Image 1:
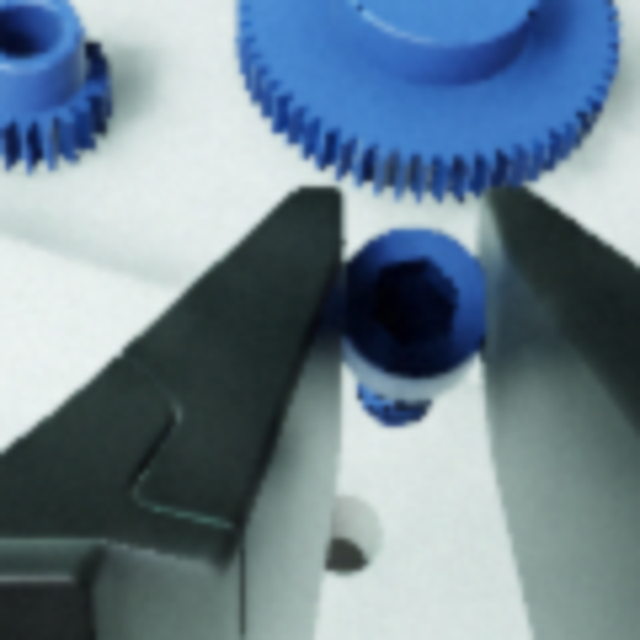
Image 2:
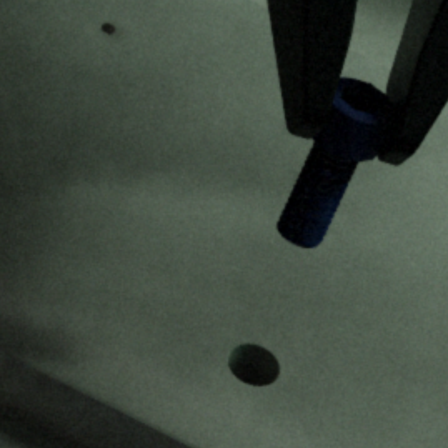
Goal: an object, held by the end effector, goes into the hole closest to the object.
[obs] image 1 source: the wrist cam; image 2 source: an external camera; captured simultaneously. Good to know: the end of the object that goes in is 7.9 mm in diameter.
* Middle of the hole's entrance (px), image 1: [343, 532]
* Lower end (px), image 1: [396, 385]
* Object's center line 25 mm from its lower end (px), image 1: [412, 310]
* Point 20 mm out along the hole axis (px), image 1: [359, 462]
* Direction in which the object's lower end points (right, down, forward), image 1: [-0.05, 0.50, 0.86]
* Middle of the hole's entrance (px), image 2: [253, 364]
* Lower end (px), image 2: [298, 234]
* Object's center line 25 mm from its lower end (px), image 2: [353, 113]
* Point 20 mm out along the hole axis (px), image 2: [286, 289]
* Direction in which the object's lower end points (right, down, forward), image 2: [-0.34, 0.76, 0.56]
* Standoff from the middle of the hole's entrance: 34.9 mm
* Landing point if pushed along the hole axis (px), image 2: [240, 367]
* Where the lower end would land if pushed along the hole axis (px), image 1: [363, 519]
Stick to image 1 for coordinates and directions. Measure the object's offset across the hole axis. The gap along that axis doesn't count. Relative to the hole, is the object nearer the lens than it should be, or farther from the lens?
Farther
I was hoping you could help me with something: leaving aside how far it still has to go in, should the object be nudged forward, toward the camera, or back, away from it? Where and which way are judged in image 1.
forward
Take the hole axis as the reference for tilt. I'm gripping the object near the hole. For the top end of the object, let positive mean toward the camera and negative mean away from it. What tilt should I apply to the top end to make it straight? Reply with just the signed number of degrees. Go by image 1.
-12.6
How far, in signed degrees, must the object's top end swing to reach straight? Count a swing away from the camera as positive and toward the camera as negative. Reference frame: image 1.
+12.6°
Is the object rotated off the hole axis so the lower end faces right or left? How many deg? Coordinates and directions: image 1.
Right, 0.6°
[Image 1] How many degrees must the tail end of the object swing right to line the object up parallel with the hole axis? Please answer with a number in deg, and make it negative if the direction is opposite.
0.6
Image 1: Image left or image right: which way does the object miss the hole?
Image right
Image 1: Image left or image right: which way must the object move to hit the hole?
Image left
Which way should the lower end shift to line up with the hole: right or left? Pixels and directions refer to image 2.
Right
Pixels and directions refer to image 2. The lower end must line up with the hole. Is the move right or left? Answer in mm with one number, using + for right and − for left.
1.9
